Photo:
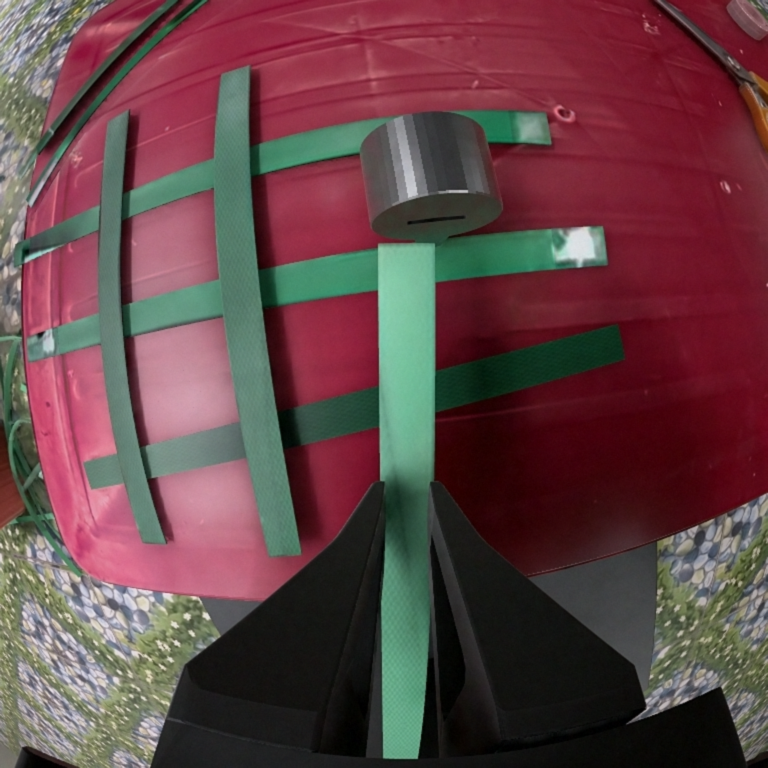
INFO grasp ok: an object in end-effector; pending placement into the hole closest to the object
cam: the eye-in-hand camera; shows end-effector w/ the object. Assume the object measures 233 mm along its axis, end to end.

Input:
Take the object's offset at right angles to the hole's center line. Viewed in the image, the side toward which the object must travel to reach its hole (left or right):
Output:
Right

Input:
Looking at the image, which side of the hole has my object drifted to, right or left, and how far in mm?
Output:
Left, 10.1 mm

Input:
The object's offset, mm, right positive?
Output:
-10.1 mm

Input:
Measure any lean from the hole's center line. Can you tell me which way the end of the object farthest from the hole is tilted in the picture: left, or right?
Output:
Left

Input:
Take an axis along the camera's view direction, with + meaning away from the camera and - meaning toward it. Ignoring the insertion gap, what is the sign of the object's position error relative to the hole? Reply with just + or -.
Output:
-

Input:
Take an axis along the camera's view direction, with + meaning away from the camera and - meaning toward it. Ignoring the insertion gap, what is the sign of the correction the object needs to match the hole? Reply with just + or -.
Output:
+
